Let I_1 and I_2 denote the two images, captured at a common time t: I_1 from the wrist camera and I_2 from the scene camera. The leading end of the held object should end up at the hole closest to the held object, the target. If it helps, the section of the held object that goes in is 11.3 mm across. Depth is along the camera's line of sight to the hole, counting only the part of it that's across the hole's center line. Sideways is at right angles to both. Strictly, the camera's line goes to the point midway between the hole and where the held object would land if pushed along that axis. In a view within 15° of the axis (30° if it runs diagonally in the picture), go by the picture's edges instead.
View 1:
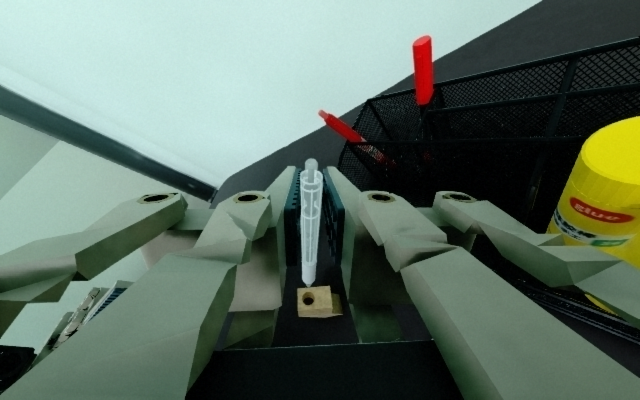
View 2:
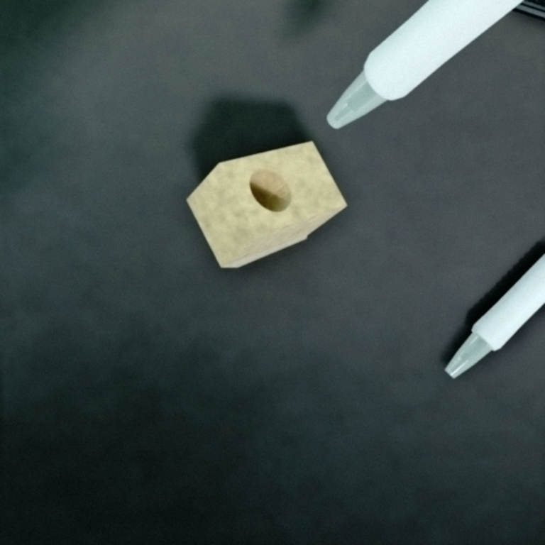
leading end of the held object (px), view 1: (308, 284)
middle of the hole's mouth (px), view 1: (308, 298)
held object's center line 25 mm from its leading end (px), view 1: (308, 274)
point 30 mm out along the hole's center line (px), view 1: (308, 287)
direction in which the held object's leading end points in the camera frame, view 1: [-0.05, 0.69, 0.72]
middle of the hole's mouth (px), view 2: (270, 189)
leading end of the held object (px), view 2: (334, 120)
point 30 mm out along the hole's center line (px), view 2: (335, 130)
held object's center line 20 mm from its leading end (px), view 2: (391, 71)
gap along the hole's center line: 30.5 mm
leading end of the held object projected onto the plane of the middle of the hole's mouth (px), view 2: (268, 182)
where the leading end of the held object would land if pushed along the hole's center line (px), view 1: (308, 295)

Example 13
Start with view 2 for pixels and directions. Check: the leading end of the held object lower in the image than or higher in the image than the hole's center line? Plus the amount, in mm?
2.0 mm higher

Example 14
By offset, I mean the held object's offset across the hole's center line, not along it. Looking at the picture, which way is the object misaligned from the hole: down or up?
Up

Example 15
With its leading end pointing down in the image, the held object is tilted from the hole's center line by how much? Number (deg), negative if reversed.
-2

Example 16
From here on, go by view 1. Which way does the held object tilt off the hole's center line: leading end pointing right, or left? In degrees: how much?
1 deg left
